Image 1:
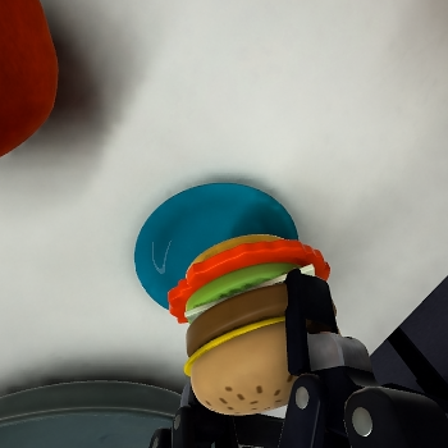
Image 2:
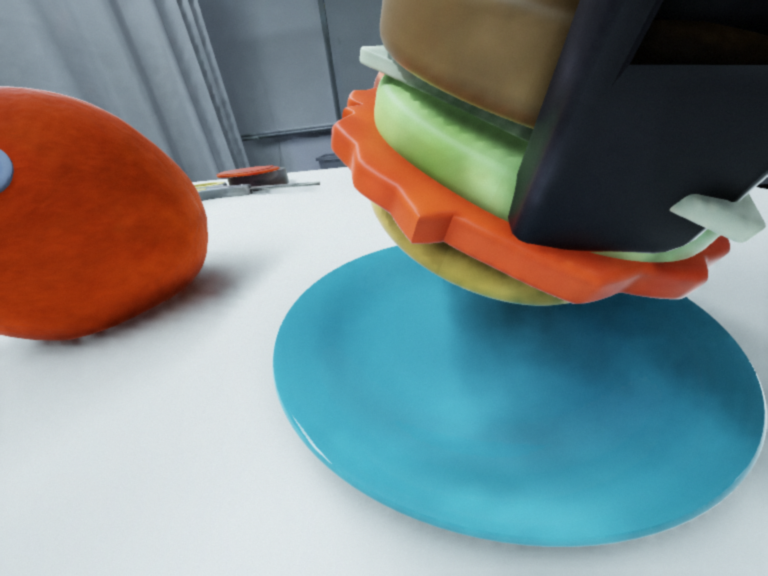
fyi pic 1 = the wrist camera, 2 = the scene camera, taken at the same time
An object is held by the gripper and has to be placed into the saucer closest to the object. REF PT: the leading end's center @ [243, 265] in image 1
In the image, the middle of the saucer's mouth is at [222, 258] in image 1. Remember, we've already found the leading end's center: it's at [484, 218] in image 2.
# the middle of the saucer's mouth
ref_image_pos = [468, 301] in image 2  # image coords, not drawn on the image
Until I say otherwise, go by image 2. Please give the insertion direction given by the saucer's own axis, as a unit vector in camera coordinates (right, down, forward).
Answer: [0.10, 0.87, 0.48]

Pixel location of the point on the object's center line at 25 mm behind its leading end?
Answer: [536, 112]

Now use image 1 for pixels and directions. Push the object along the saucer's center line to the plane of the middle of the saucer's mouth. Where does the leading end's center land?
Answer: [239, 248]

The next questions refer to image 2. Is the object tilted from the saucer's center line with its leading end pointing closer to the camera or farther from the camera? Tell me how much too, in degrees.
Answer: Farther, 15°

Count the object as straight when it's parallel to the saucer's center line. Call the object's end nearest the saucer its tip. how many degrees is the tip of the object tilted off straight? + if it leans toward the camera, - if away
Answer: -15°

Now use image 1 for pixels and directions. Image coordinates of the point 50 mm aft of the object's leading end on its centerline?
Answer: [265, 364]

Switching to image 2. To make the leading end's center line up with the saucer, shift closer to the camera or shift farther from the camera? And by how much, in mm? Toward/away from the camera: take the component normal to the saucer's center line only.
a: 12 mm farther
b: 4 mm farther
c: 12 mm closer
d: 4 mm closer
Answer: c

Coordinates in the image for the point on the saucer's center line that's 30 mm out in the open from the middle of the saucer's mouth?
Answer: [474, 181]

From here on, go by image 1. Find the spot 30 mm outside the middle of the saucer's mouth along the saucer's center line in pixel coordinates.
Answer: [226, 291]

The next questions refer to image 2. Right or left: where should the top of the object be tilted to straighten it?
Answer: left

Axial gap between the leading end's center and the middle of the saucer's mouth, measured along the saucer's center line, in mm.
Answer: 19 mm

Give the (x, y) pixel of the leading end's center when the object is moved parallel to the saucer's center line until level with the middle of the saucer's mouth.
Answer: [479, 280]

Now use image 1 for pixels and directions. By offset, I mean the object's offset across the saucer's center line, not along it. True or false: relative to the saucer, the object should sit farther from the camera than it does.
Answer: True

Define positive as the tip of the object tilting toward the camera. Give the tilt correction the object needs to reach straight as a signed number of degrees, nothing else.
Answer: -24

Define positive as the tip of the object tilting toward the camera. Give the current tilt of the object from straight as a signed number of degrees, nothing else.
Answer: 24
